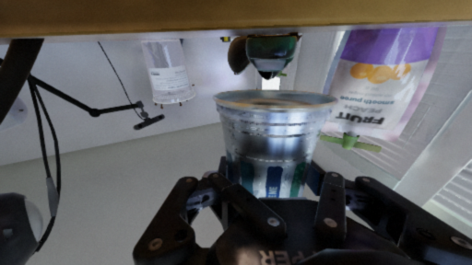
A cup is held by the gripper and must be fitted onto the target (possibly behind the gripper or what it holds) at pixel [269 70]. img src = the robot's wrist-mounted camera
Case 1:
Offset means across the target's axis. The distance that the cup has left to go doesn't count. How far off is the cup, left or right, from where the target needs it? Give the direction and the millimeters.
2.0 mm right

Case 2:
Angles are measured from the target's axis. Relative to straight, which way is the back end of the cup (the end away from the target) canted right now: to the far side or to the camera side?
Camera side

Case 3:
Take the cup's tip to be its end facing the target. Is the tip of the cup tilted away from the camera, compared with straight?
Yes

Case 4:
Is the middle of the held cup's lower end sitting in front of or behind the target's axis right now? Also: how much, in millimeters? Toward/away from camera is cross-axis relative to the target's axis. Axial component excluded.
Can't tell exactly from this view: probably between 2.0 mm behind and 18.0 mm behind. I'd look again from closer, or from another side.
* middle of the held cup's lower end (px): (270, 94)
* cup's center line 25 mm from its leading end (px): (268, 123)
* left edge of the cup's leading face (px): (215, 93)
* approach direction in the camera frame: [-0.04, -0.85, -0.53]
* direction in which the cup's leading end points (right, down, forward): [0.00, -0.93, -0.36]

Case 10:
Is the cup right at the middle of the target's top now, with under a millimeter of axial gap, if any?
no
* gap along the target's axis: 21.2 mm
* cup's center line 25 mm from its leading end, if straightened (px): (268, 121)
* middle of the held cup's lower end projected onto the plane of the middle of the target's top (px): (273, 67)
